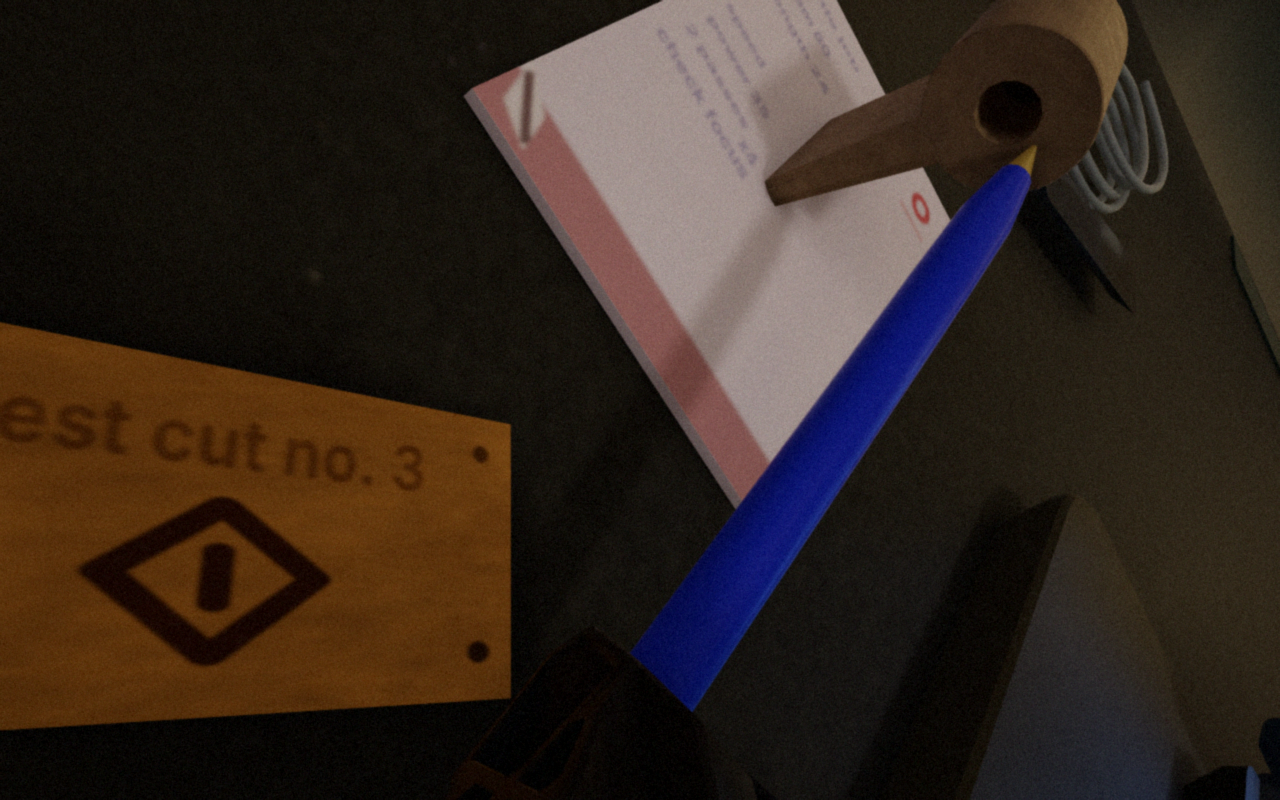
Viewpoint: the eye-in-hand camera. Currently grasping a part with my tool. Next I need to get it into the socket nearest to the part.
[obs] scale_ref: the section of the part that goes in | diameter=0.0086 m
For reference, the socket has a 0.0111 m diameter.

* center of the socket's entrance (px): (1007, 113)
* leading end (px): (1034, 147)
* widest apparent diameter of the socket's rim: 71 px
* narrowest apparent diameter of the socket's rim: 62 px
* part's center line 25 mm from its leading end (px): (978, 226)
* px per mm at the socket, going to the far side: 6.1
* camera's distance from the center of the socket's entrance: 17.0 cm
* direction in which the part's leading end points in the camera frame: [0.58, -0.65, 0.50]
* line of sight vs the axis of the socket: 19°
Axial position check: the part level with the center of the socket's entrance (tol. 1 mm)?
yes
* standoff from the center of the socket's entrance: 0.5 mm
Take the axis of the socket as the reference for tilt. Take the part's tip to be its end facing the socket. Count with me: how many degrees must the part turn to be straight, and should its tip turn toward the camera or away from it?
13 degrees, away from the camera.
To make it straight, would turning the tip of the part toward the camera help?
No
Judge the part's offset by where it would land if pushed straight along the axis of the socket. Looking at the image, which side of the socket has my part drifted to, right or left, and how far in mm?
Right, 6.7 mm
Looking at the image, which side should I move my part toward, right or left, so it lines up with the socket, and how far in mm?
Left, 6.7 mm
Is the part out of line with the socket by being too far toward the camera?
No
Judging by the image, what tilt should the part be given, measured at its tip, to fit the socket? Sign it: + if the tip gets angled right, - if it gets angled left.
-4°
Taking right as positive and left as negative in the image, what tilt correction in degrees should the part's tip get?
-4°
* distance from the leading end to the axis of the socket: 7.5 mm
